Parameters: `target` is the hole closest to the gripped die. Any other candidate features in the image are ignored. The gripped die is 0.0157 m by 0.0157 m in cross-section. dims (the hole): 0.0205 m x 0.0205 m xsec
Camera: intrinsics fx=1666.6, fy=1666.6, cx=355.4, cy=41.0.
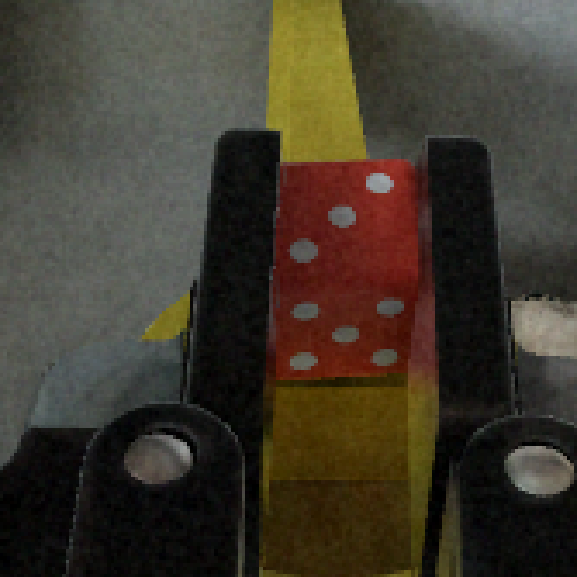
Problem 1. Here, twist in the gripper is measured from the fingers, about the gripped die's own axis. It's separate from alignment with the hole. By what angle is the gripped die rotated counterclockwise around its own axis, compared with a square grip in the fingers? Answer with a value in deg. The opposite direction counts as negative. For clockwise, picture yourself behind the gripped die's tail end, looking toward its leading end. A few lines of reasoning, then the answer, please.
Across its leading end, its midline runs from (257, 321) to (412, 314)
Square in the fingers, that would run from (257, 314) to (413, 321)
So it's rolled about 6° counterclockwise
=> 6

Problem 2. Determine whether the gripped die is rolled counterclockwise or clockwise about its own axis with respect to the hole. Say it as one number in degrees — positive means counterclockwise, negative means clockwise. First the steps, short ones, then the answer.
Across its leading end, its midline runs from (257, 321) to (412, 314)
Matched to the hole, that would run from (257, 318) to (413, 316)
So it's rolled about 2° counterclockwise
=> 2

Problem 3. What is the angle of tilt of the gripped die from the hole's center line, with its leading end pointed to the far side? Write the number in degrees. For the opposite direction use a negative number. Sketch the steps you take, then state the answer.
If it were straight, the gripped die would be seen about 45° from end-on
It's seen about 37° from end-on
Its tail end leans 45 - 37 = 8° to the near side, so its leading end points to the far side
=> 8

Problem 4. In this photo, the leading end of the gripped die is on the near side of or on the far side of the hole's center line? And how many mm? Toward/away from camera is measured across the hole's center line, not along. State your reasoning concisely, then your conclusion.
Leading end at (335, 317), hole at (332, 399)
Gap along the axis ≈ 9.4 mm
Pushed straight in, it lands at (331, 382)
Its miss has a component of 17.2 px to the far side
Scale that way ≈ 7.35 px/mm
Offset = 17.2 / 7.35 = 2.3 mm
=> Far side, 2.3 mm
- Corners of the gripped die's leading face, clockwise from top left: (253, 259), (404, 253), (422, 379), (261, 387)
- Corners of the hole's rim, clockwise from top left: (232, 327), (422, 326), (442, 478), (232, 481)
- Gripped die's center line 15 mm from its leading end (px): (342, 220)
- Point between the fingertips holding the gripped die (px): (348, 210)
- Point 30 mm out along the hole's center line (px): (345, 176)
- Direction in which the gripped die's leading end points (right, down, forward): [-0.05, 0.72, 0.69]
